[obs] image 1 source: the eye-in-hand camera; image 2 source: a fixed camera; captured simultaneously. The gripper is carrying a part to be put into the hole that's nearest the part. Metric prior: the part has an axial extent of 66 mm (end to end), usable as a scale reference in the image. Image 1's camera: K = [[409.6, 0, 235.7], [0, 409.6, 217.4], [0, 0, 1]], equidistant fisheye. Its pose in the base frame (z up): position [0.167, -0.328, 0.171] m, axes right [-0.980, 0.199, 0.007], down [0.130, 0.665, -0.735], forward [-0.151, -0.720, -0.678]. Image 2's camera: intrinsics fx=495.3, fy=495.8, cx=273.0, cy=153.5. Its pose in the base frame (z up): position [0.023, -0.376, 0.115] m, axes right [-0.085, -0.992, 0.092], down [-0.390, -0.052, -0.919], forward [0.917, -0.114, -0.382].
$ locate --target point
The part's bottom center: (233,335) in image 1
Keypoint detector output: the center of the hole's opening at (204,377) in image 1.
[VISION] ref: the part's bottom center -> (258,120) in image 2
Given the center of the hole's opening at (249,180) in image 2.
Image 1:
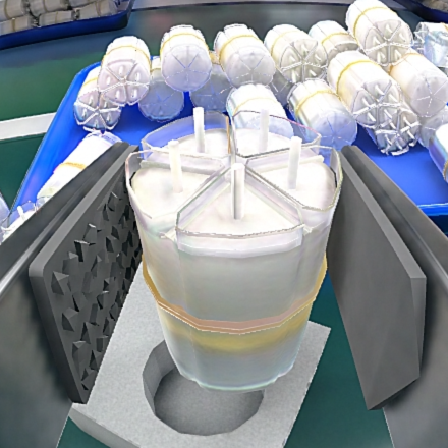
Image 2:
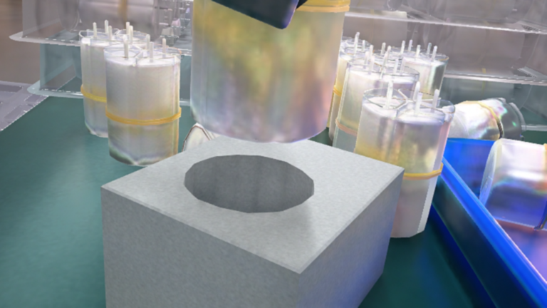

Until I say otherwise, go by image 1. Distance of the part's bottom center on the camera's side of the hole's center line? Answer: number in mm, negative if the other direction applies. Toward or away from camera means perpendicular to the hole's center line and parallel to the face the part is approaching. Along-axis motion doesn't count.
-1.5
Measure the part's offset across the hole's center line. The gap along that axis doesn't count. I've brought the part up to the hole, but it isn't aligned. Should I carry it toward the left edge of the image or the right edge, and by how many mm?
The left edge, 9.7 mm
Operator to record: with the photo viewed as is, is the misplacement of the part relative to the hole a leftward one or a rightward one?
Rightward
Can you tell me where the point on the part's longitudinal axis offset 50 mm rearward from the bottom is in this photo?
(234,198)
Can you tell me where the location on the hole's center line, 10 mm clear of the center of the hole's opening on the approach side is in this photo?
(202,363)
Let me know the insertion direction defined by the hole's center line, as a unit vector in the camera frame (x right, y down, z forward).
[-0.01, 0.74, 0.68]
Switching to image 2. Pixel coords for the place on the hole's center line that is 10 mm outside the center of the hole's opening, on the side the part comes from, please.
(252,151)
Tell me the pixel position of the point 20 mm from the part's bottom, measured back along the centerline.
(265,49)
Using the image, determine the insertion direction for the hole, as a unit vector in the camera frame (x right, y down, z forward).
[-0.09, 0.92, 0.38]
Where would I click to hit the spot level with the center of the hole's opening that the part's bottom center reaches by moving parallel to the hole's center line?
(252,194)
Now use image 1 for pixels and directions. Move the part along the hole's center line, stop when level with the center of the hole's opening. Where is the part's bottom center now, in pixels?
(233,371)
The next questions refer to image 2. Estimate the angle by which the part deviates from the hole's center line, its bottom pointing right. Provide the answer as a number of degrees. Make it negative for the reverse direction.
-1
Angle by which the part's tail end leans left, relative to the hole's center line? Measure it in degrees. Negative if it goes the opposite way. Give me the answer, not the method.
-1
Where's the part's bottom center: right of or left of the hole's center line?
Right
